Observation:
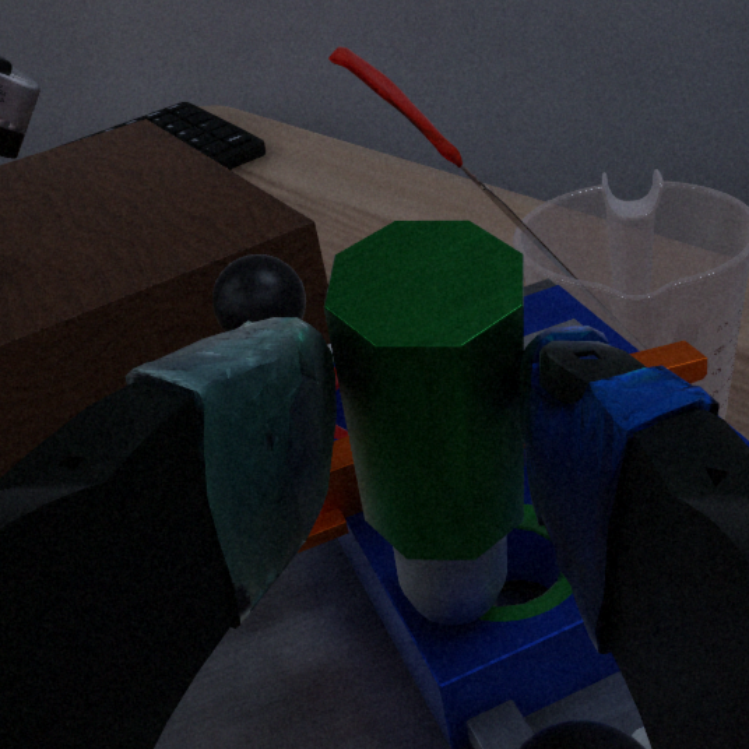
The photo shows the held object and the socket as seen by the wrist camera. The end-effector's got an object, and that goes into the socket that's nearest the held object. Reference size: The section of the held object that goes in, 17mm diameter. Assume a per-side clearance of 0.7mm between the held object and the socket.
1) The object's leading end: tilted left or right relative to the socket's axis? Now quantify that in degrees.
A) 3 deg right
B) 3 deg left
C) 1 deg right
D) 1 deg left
B
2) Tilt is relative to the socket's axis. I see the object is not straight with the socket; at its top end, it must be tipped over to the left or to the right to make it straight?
It must be tipped to the left.
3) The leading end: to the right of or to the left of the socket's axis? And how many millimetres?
8.9 mm left
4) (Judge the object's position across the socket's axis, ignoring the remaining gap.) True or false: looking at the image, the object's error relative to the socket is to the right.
False
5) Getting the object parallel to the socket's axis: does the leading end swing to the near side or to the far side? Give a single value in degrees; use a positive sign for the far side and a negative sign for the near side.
-11
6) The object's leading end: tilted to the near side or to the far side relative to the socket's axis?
far side
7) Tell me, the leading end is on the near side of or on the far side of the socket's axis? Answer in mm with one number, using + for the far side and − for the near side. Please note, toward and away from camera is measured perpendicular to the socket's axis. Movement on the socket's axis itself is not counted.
-6.4
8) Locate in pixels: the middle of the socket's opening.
(505, 558)
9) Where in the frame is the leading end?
(454, 586)
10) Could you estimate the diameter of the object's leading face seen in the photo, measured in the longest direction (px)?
95
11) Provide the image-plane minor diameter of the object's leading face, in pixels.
81
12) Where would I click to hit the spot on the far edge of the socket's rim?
(498, 517)
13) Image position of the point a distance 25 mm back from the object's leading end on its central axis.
(445, 488)
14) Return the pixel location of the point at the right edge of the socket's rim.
(565, 549)
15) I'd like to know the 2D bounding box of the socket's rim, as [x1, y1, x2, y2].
[446, 517, 565, 603]
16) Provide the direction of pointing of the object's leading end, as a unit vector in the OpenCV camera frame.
[0.04, 0.69, 0.72]
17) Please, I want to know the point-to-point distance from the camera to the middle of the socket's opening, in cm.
16.7 cm
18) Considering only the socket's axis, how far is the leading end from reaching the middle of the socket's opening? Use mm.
2.0 mm
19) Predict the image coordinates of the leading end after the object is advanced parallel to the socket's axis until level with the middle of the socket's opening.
(455, 594)
